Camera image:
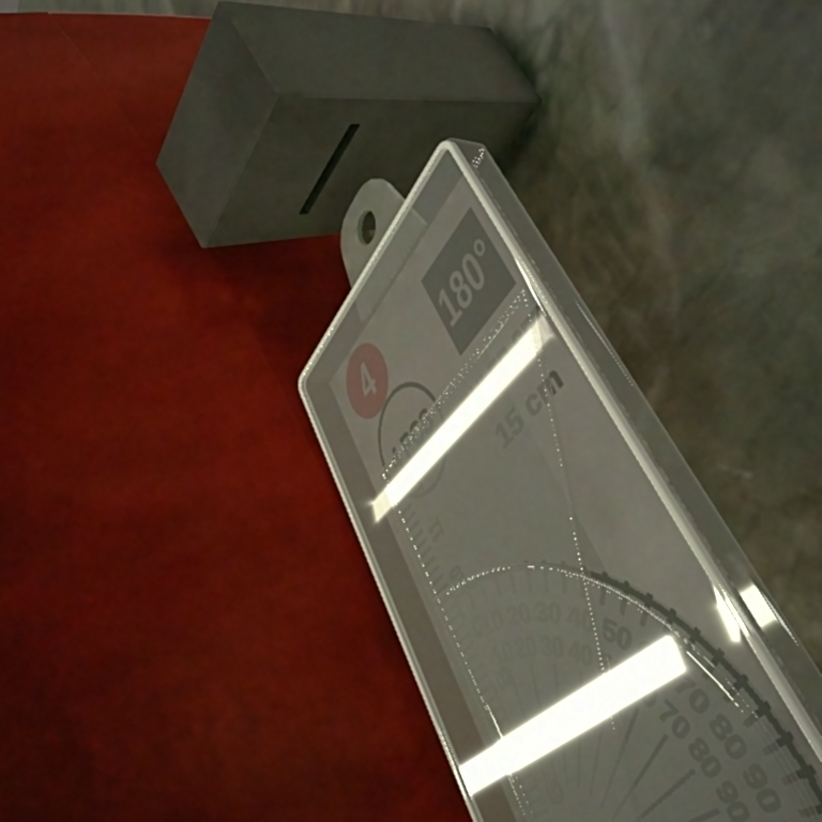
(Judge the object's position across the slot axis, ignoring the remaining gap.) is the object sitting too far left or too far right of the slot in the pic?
too far right
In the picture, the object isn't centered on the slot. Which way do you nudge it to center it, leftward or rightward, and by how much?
Leftward, 2 mm
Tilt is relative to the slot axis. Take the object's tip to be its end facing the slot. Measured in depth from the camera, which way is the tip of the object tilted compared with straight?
Away from the camera
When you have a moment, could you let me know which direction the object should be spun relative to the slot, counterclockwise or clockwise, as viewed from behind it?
Counterclockwise
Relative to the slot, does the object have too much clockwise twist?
Yes.
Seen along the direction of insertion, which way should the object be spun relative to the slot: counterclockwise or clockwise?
It should be spun counterclockwise.
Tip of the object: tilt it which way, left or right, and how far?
4.3° to the left
